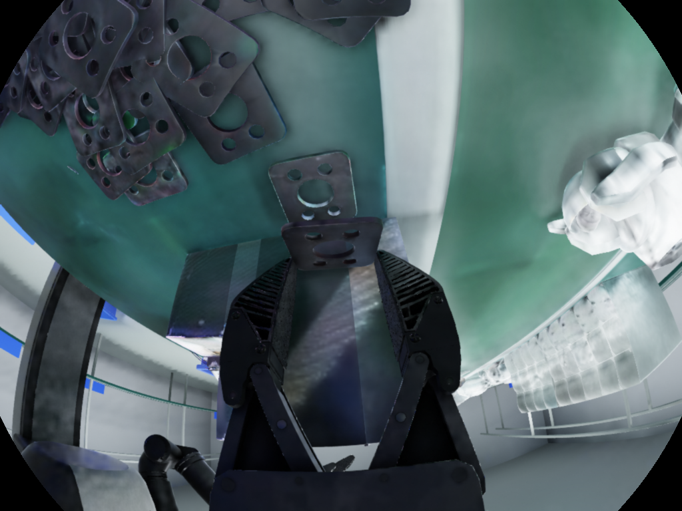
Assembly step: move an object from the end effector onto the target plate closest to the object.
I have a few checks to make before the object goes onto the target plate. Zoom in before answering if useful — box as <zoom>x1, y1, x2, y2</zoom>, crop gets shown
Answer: <zoom>230, 100, 450, 320</zoom>
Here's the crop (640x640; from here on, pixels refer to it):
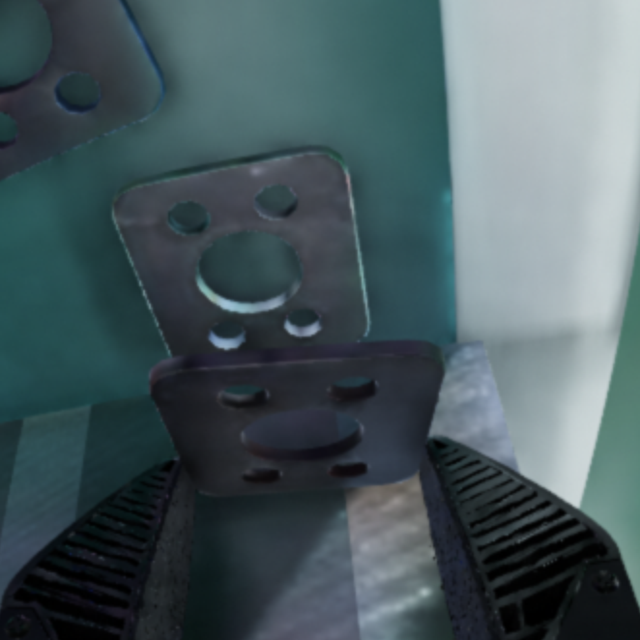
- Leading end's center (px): [301, 424]
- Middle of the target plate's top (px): [249, 273]
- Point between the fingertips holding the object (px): [304, 449]
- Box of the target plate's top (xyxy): [100, 145, 374, 375]
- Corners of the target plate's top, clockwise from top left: [100, 193], [346, 145], [374, 344], [176, 375]
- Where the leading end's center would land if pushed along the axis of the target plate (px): [291, 288]
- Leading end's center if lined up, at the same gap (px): [251, 410]

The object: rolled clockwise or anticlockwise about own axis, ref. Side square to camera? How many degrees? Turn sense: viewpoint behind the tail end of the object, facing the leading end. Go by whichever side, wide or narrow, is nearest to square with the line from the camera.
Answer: 0.5 degrees anticlockwise

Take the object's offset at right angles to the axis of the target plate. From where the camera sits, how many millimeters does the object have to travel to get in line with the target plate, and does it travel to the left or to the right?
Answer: 9.7 mm, to the left

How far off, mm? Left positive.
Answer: -9.7 mm

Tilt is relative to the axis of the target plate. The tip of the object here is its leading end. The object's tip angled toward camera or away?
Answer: toward

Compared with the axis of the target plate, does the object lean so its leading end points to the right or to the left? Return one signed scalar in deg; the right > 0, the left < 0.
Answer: -0.3

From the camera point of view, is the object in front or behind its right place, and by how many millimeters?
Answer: Behind, 5.0 mm

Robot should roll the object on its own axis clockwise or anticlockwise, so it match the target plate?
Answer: anticlockwise

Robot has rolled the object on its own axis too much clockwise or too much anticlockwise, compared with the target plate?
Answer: clockwise
